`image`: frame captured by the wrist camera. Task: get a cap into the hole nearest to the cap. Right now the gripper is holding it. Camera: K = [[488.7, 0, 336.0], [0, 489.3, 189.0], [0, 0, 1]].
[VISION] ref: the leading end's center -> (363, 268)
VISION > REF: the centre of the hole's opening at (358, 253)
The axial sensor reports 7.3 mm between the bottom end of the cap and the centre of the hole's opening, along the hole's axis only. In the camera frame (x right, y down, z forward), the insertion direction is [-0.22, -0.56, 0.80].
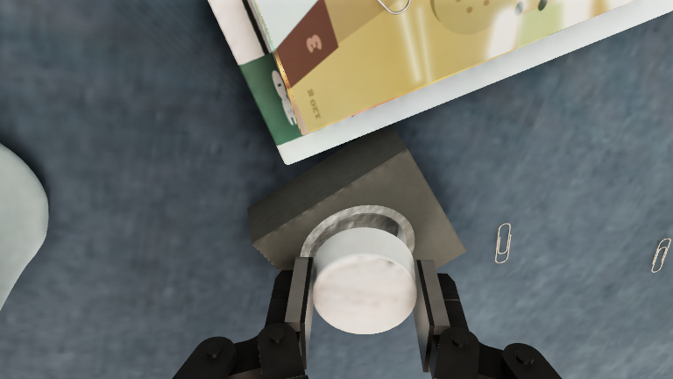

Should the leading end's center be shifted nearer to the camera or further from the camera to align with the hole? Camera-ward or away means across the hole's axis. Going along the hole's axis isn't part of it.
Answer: Nearer

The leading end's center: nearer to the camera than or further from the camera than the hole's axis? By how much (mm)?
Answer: 1.8 mm further

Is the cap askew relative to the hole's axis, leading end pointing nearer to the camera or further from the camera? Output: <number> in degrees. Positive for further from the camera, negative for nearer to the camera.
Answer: 9

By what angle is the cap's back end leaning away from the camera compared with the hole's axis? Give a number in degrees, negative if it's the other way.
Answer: -9
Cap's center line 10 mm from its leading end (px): (363, 285)
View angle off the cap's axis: 39°
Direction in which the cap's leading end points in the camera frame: [0.03, -0.50, 0.87]
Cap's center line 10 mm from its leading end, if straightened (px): (370, 286)
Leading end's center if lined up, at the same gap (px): (363, 265)
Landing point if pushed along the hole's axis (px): (358, 256)
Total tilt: 15°
